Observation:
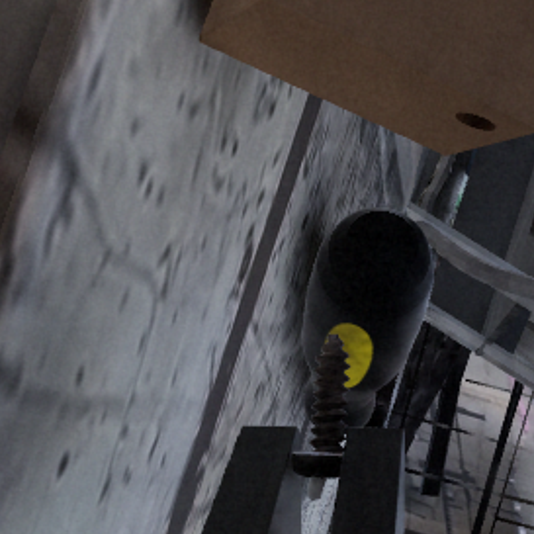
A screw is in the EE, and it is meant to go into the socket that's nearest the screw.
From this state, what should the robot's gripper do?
Swing the screw's tail end 15.2° left, pivoting on its leading end. Shift the screw 8 mm right and 2 mm to the near side. Then guide it straight in.

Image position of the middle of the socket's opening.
(475, 121)

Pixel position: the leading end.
(333, 334)

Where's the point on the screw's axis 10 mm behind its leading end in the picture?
(328, 419)

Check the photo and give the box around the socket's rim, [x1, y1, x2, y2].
[455, 112, 495, 130]

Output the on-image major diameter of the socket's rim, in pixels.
42

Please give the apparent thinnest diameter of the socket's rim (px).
13

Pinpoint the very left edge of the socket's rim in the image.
(455, 114)

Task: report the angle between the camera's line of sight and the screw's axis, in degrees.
83.7

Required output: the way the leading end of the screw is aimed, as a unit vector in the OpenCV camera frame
[0.05, -0.98, 0.18]

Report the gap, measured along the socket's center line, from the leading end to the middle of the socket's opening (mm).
30

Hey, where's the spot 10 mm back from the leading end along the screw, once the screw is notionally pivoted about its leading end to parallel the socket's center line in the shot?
(305, 414)

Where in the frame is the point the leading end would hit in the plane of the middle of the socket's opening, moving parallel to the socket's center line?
(411, 106)

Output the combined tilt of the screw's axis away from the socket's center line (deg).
15.2
